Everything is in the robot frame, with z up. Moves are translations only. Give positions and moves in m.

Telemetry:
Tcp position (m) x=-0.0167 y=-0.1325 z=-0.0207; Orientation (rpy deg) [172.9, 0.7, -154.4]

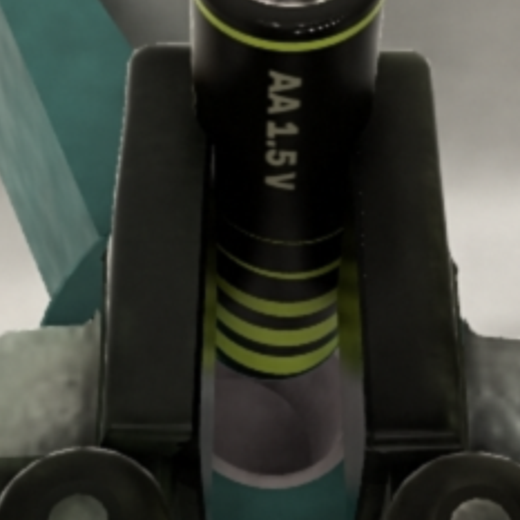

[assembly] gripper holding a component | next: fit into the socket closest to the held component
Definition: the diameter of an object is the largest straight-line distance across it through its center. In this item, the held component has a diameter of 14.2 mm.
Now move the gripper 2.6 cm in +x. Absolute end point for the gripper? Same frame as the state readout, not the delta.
x=0.0093 y=-0.1325 z=-0.0207
